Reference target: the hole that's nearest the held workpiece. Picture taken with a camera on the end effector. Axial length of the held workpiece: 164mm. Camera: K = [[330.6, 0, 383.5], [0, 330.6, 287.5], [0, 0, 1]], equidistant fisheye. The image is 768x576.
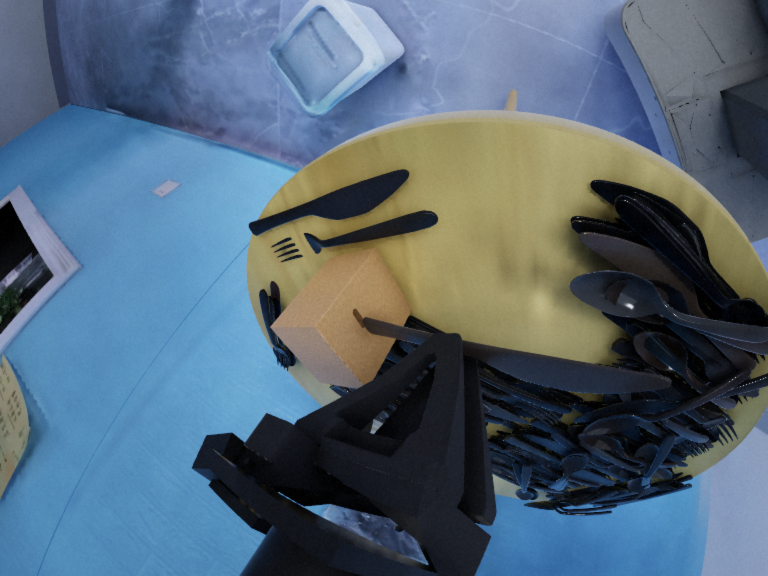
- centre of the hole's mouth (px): (359, 318)
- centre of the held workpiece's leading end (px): (367, 325)
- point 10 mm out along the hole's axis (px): (371, 317)
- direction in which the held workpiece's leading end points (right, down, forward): [-0.65, -0.06, 0.76]
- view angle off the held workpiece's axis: 39 degrees
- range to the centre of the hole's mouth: 20.5 cm
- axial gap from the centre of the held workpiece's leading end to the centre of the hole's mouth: 4 mm
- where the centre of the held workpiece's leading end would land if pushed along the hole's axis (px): (362, 325)
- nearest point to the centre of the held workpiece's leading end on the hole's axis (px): (364, 318)
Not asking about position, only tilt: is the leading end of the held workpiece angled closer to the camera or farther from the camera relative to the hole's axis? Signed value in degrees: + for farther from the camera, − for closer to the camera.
10
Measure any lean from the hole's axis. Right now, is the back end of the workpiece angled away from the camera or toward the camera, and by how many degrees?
Toward the camera, 10 degrees
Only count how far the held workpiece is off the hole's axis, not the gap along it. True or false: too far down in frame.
True
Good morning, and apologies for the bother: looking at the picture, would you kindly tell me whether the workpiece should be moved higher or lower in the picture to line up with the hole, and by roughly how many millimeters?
Higher, by 4 mm
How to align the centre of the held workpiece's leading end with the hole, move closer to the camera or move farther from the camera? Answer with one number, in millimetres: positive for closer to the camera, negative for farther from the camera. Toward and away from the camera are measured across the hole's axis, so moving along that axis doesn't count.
3
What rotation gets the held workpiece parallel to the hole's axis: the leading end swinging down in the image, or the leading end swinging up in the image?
down
